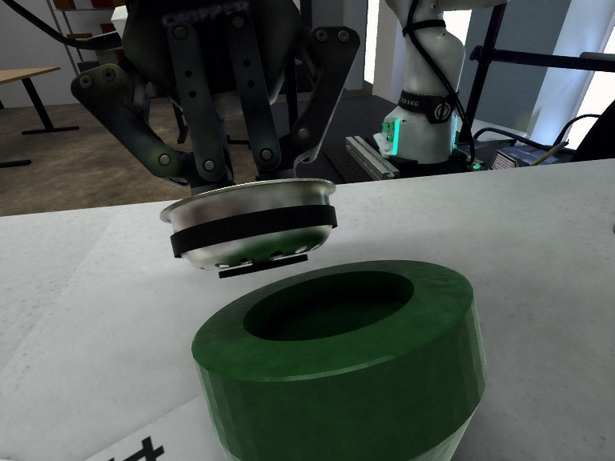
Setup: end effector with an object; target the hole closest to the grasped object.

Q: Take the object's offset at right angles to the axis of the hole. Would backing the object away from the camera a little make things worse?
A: Yes
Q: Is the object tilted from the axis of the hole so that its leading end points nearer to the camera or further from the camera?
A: nearer
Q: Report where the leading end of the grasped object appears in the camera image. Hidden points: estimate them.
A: (264, 268)
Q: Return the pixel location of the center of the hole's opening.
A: (326, 298)
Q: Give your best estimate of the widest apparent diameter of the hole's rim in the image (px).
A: 174 px
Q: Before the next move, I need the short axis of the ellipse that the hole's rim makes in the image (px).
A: 60 px
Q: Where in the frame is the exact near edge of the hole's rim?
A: (345, 333)
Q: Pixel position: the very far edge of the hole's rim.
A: (315, 278)
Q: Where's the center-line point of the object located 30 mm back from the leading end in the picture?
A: (252, 207)
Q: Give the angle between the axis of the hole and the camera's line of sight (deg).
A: 71°
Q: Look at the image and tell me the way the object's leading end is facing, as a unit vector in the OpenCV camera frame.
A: [0.20, 0.98, -0.07]
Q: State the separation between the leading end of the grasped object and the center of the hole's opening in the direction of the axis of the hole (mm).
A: 18 mm
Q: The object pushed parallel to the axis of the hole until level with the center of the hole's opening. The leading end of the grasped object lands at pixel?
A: (273, 305)
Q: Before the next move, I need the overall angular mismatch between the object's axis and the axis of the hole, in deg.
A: 10°
